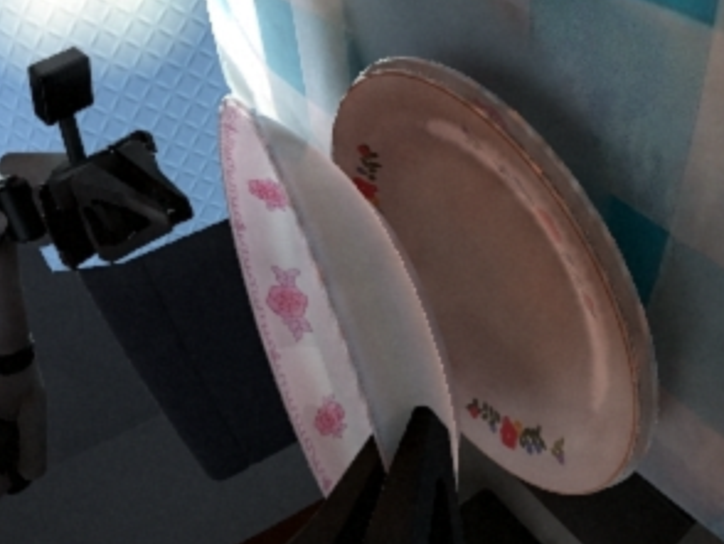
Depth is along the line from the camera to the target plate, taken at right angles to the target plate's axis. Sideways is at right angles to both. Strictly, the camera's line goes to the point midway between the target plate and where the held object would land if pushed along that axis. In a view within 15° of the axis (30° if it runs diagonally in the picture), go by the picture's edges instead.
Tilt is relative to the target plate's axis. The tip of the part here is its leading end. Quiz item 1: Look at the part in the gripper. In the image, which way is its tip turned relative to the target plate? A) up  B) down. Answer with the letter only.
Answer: B
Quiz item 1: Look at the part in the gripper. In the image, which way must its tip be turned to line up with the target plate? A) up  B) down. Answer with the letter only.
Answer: A
